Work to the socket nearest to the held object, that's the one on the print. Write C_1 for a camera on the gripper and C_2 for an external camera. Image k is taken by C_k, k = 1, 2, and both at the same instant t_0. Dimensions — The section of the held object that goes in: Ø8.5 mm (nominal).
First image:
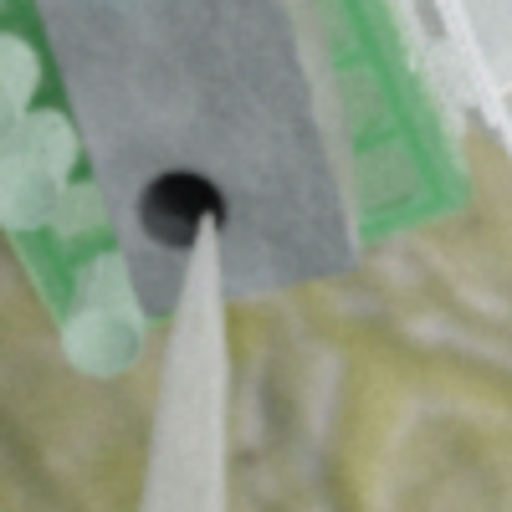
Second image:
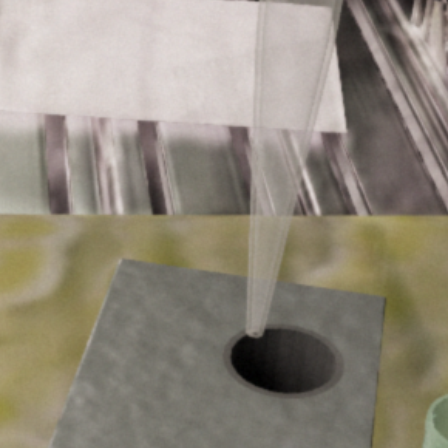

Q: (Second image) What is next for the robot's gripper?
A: Tilt the held object's rear end 7° nearer to the camera, pivoting on its leading end. Shift the held object 4 mm to the right. Then slide it straight in.

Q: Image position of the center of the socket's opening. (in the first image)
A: [182, 210]

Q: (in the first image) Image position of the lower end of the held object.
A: [208, 218]

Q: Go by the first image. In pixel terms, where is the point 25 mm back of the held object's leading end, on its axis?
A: [200, 313]

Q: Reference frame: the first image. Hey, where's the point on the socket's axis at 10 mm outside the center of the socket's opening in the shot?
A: [177, 238]

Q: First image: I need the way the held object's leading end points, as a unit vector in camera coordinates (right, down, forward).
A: [0.12, -0.50, 0.86]

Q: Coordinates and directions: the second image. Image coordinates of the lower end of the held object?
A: [254, 333]

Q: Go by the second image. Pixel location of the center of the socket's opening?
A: [283, 359]

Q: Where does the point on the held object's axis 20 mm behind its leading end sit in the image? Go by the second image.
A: [276, 178]

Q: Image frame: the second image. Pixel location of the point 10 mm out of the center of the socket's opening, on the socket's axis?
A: [292, 290]

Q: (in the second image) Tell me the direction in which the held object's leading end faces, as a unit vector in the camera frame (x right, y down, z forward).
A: [-0.11, 0.85, 0.52]

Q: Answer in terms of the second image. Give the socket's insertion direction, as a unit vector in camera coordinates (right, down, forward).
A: [-0.07, 0.78, 0.62]

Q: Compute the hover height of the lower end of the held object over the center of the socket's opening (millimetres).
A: 2

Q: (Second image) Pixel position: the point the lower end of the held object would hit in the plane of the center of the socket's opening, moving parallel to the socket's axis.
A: [252, 349]

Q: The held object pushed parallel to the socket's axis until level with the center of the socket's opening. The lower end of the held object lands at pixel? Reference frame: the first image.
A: [209, 211]
